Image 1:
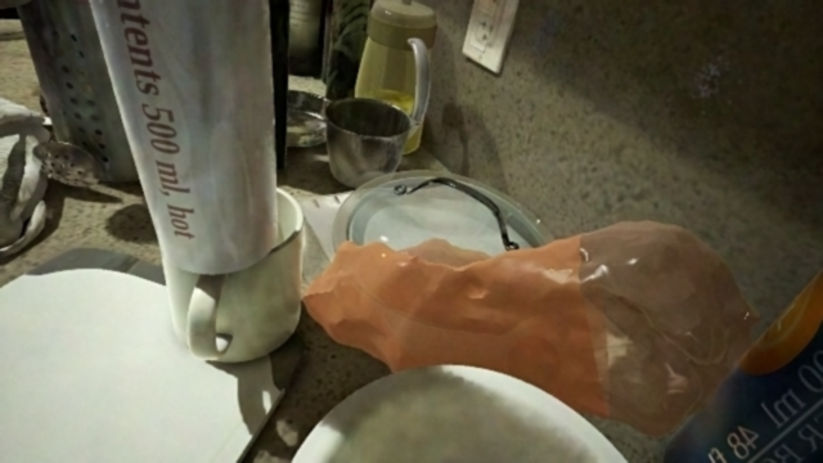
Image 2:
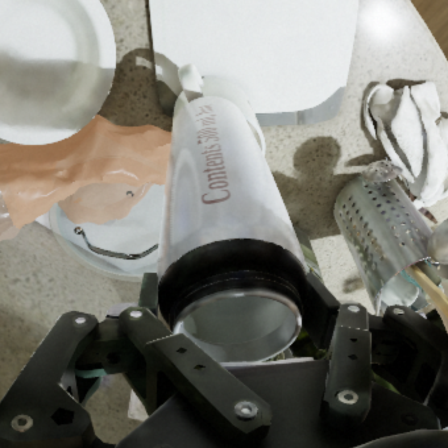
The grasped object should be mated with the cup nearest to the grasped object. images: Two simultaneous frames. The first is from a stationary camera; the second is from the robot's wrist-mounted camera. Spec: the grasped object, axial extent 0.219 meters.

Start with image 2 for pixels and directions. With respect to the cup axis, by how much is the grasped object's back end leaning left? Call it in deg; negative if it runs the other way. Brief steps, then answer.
Leading end at (210, 131)
50 mm back along its center line: (213, 154)
If it were straight, that would be at (213, 158)
The difference has a component of 1.0 px right
At about 1.24 px/mm, that's 1.0 / 1.24 = 0.8 mm
Its back end leans asin(0.8 / 50) = 1° that way, so its leading end points left
=> -1
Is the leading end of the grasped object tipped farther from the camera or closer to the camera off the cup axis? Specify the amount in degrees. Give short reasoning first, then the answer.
If it were straight, the grasped object would be seen about 26° from end-on
It's seen about 22° from end-on
Its back end leans 26 - 22 = 4° closer to the camera, so its leading end points farther from the camera
=> farther, 4 deg
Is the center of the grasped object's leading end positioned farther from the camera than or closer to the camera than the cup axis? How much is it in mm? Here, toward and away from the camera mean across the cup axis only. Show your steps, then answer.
Image 2: leading end at (210, 131), cup at (218, 152)
Image 1: leading end at (220, 234), cup at (233, 215)
Let g be the gap along the axis, d the offset away from image 2's camera, and s the offset to the right in image 2
s ≈ -5.1 mm
In image 2 it looks -20.0 mm out along the axis: 0.49 g + 0.87 d + 0.01 s = -20.0
In image 1 it looks -11.6 mm out along the axis: 0.8 g + 0.52 d + 0.3 s = -11.6
Solving: g = 3.7 mm, d = -25.0 mm
=> closer, 25.0 mm
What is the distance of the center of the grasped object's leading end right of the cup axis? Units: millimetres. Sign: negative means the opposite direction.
-5.1
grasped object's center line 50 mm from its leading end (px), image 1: (210, 168)
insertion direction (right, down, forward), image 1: [-0.17, 0.78, 0.60]
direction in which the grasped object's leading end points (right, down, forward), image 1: [-0.14, 0.75, 0.65]
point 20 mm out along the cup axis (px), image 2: (219, 162)
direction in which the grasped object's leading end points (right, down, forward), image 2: [0.04, -0.54, 0.84]
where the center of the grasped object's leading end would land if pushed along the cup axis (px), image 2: (210, 130)
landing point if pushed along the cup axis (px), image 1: (221, 238)
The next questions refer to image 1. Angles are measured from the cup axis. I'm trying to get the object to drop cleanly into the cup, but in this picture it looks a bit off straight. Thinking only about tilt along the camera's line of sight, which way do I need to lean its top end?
Away from the camera
